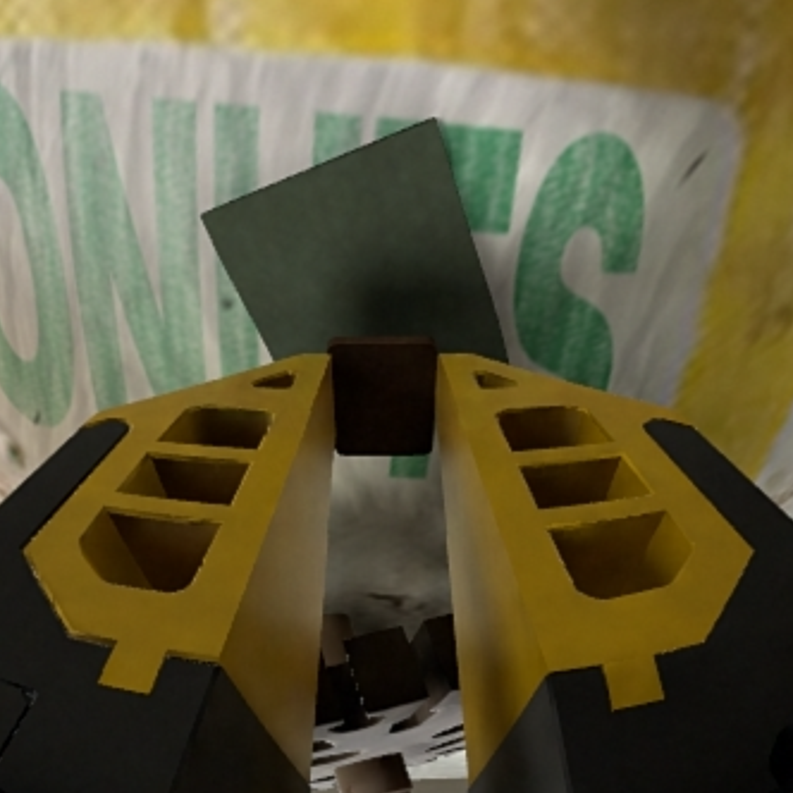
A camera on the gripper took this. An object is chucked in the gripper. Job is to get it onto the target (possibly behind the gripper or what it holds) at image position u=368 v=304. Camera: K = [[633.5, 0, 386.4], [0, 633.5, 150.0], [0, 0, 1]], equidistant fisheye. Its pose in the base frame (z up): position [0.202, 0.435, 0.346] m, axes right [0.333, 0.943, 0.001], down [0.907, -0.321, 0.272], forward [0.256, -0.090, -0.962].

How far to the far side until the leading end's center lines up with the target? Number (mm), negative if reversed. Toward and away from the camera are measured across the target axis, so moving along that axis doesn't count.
-1.9

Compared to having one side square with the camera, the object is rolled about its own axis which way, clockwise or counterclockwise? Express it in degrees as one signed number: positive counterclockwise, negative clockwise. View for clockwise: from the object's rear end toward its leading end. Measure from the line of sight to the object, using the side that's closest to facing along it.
+1.1

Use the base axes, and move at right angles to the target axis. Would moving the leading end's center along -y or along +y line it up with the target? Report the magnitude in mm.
2.1 mm -y

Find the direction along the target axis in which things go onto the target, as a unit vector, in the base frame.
[0.00, 0.00, -1.00]

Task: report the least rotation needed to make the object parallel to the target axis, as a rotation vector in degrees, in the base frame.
[-1, -3, 0]

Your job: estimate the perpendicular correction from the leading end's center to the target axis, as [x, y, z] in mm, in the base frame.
[-2.9, -2.1, 0.0]

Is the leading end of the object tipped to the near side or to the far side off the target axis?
near side

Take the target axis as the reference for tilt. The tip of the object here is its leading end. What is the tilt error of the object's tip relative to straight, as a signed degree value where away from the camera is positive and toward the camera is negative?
-3.5°

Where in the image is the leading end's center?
[383, 396]

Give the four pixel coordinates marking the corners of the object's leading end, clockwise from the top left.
[326, 335], [436, 334], [432, 447], [336, 448]

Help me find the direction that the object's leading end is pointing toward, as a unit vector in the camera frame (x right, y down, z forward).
[0.00, -0.33, 0.94]

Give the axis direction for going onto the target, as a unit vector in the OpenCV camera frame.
[0.00, -0.27, 0.96]

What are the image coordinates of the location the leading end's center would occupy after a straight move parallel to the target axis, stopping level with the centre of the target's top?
[383, 313]
